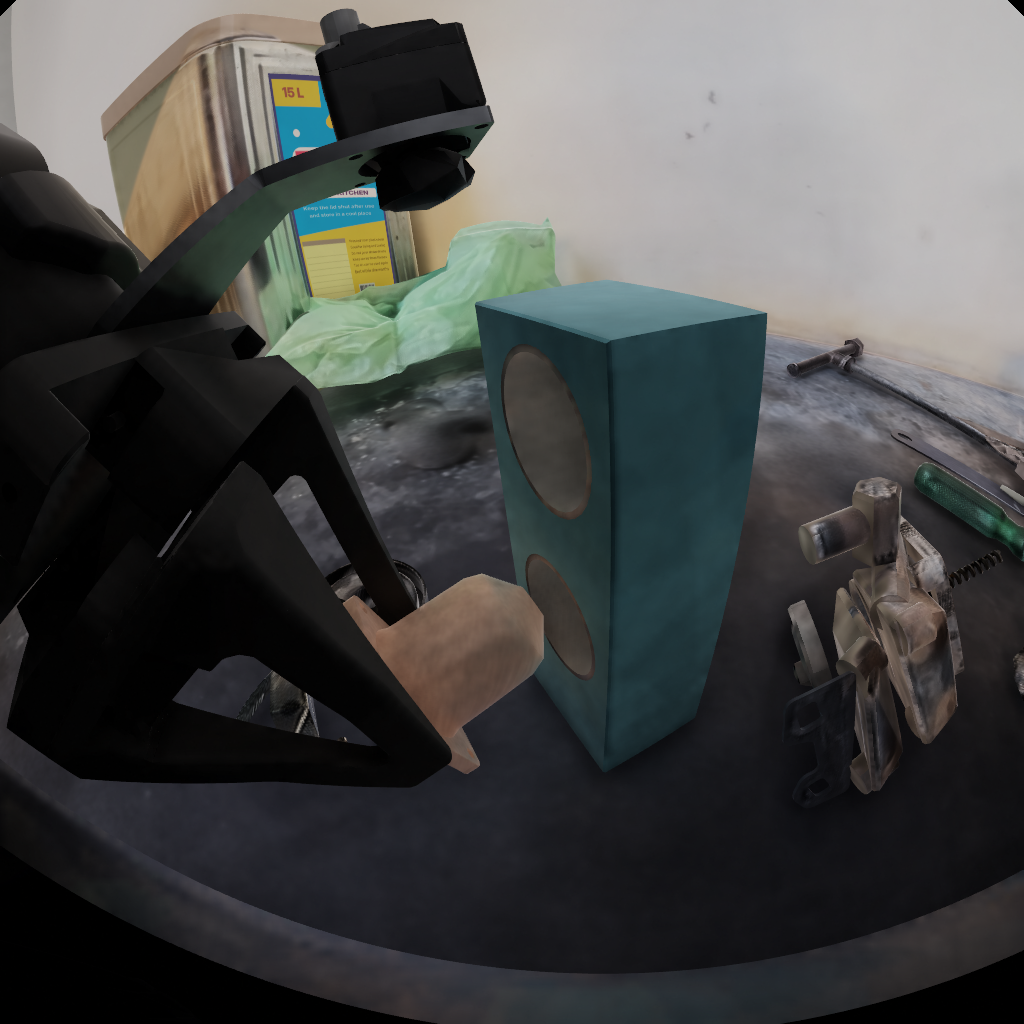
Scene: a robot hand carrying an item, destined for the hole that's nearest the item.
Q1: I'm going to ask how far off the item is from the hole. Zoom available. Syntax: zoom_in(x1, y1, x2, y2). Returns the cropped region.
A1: zoom_in(260, 360, 650, 750)
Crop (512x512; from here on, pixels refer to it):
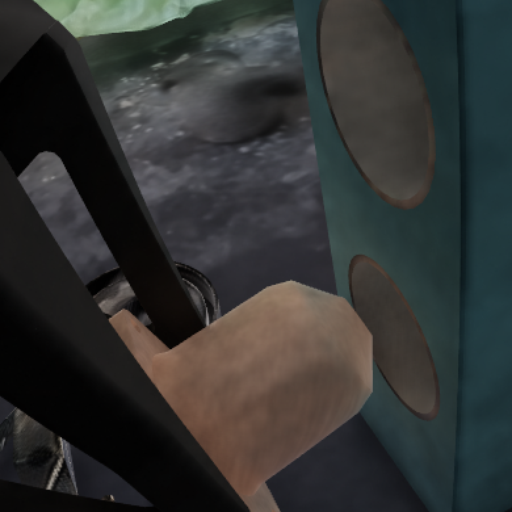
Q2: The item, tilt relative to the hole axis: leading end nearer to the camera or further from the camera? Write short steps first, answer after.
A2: If it were straight, the item would be seen about 74° from end-on
It's seen about 88° from end-on
Its tail end leans 88 - 74 = 14° further from the camera, so its leading end points nearer to the camera
=> Nearer
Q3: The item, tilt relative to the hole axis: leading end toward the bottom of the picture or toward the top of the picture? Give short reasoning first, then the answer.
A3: Leading end at (358, 317)
30 mm back along its center line: (235, 403)
If it were straight, that would be at (216, 376)
The difference has a component of 32.1 px toward the bottom of the picture
At about 5.15 px/mm, that's 32.1 / 5.15 = 6.2 mm
Its tail end leans asin(6.2 / 30) = 12° that way, so its leading end points toward the top of the picture
=> Up
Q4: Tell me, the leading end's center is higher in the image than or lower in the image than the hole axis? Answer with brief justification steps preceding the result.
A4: Leading end at (358, 317), hole at (390, 339)
Gap along the axis ≈ 4.2 mm
Pushed straight in, it lands at (377, 308)
Its miss has a component of 33.2 px toward the top of the picture
Scale that way ≈ 5.0 px/mm
Offset = 33.2 / 5.0 = 6.6 mm
=> Higher
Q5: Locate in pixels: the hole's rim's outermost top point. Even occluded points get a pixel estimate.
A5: (356, 263)
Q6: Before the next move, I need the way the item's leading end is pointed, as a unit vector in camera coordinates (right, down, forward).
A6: [0.81, -0.58, 0.10]
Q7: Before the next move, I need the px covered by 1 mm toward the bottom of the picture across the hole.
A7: 5.0
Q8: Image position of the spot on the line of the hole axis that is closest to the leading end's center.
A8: (372, 347)
